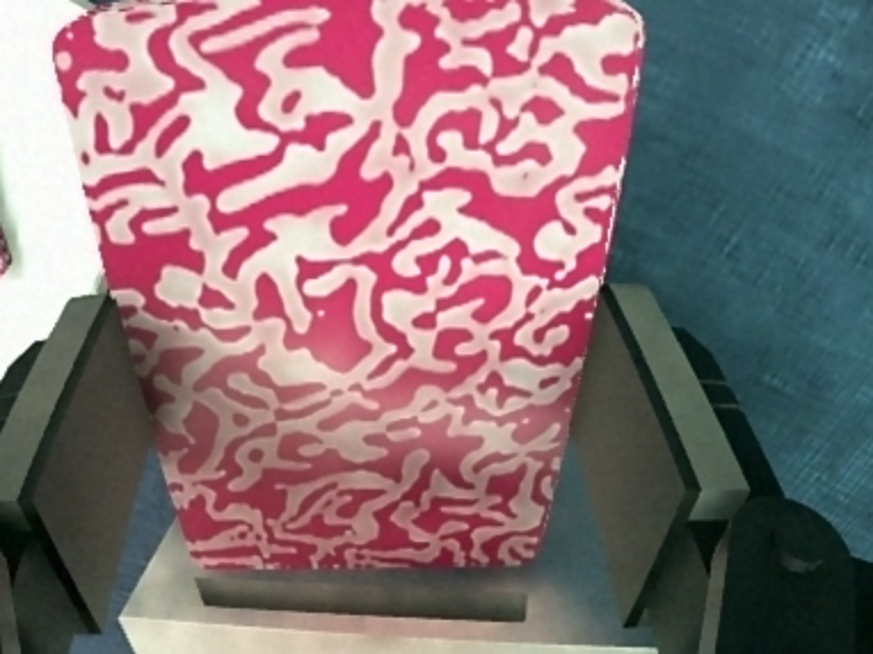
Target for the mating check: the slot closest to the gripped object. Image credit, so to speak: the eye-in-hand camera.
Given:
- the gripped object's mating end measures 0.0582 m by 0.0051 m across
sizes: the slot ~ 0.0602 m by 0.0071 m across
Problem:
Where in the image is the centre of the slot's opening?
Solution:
[346, 599]

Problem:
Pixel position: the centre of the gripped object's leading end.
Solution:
[364, 560]

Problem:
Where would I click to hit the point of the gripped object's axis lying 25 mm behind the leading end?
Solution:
[361, 452]

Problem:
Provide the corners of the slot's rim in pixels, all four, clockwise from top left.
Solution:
[193, 577], [528, 592], [526, 624], [180, 604]

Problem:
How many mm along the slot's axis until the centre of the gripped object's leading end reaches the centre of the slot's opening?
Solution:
5 mm

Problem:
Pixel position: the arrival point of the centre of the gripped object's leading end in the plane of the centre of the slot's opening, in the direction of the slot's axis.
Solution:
[367, 579]

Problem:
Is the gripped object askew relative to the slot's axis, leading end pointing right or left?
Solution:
Left

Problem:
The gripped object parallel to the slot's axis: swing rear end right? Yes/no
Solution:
No

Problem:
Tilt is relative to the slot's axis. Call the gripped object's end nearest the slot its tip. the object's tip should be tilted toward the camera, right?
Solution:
yes

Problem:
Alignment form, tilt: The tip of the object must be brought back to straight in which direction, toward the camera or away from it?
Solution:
The tip must be brought back 11.2° toward the camera.

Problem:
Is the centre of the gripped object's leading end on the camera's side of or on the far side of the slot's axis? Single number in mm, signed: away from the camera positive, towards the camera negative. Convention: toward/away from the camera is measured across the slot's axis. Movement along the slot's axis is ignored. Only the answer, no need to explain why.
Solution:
4

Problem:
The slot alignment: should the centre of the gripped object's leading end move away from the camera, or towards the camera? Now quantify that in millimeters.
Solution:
4 mm towards

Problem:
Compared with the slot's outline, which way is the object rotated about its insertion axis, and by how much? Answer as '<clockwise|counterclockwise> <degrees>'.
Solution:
counterclockwise 10.2

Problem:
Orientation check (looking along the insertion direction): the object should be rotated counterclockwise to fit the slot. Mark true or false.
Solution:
False
